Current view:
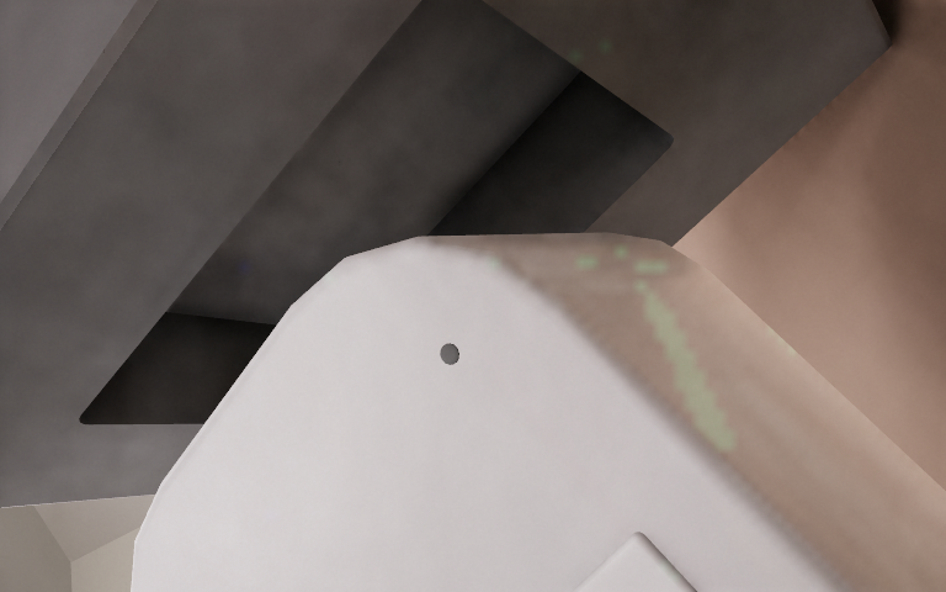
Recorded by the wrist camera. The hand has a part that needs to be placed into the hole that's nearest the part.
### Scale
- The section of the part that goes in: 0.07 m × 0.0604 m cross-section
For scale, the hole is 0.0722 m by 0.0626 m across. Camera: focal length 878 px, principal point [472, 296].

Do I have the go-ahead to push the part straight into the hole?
Not yet. Tilt the part's back end 10.1° left and 8.6° closer to the camera, pivoting on its leading end. Twist it 2.2° clockwise, as seen from its back end. Shift the part 10.8 mm right. Then guide it straight in.
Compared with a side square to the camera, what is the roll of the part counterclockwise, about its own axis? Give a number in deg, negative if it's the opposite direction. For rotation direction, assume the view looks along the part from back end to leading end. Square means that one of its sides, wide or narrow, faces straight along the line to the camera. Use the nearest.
30.2
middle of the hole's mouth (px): [406, 267]
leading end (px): [371, 360]
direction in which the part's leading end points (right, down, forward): [-0.66, -0.69, 0.28]
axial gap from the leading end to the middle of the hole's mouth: 9.3 mm
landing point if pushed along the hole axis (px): [341, 309]
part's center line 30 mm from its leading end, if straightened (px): [484, 554]
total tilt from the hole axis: 13.3°
